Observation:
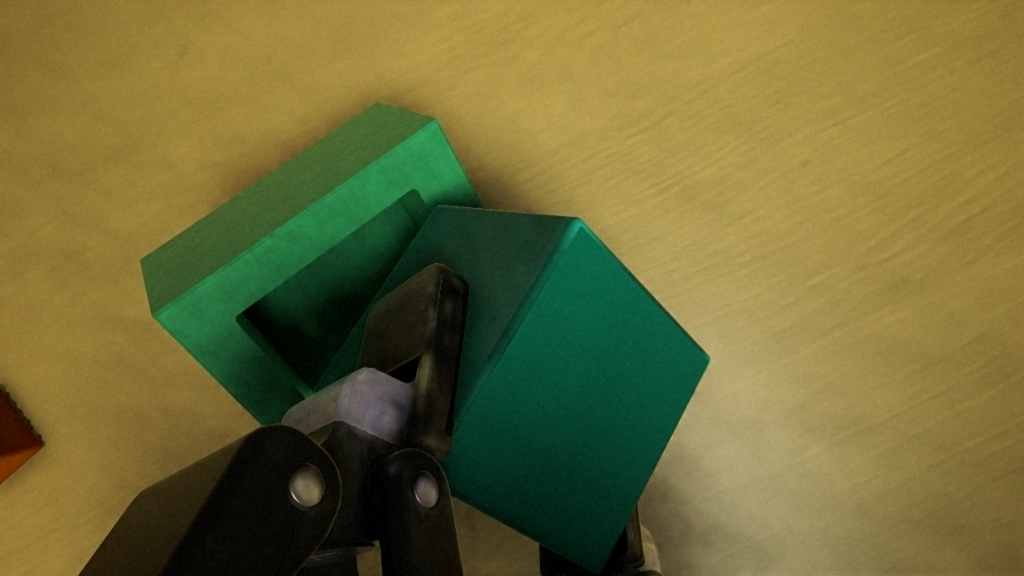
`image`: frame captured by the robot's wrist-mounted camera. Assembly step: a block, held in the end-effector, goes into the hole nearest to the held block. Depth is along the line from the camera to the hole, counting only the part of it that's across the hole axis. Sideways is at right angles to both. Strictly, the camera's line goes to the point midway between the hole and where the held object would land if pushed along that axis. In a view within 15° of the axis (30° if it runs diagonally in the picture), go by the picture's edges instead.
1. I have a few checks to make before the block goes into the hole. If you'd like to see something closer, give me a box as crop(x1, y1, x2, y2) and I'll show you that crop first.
crop(180, 26, 730, 576)
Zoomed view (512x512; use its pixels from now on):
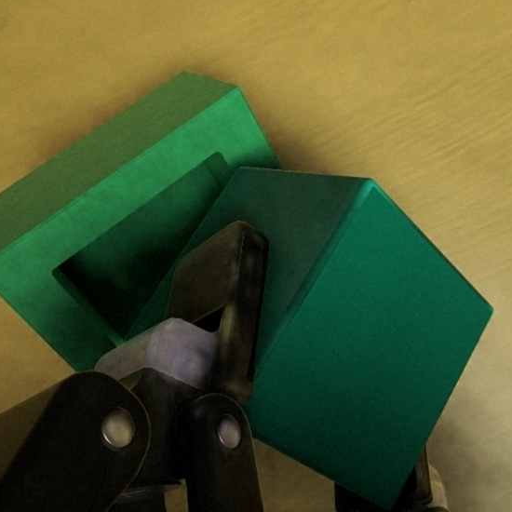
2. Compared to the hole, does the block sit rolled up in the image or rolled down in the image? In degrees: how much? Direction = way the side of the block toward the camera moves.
16.0° down
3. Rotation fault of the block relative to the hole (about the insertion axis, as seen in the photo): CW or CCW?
CCW
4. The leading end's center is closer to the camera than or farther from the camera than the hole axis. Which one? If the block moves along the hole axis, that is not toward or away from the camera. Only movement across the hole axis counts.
farther
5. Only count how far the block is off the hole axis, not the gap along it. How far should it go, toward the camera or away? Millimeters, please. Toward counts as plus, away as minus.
+6.9 mm
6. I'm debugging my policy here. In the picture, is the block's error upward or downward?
Upward
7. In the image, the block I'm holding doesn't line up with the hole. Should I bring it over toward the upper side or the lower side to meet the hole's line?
lower
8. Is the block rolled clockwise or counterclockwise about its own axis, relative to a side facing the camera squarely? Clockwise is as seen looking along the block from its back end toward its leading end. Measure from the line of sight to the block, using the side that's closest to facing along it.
clockwise
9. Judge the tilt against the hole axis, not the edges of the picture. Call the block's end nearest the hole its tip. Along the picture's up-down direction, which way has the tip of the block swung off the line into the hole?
Downward
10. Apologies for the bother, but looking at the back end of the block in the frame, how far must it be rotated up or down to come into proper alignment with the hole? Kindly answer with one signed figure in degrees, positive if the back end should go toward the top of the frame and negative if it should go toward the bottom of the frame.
-10.2°
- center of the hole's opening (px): (190, 280)
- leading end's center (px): (253, 301)
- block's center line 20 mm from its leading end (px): (298, 320)
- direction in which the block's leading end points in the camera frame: [-0.59, -0.15, 0.79]
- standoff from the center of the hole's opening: 18.3 mm
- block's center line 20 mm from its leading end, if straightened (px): (291, 335)
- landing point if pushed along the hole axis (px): (225, 275)
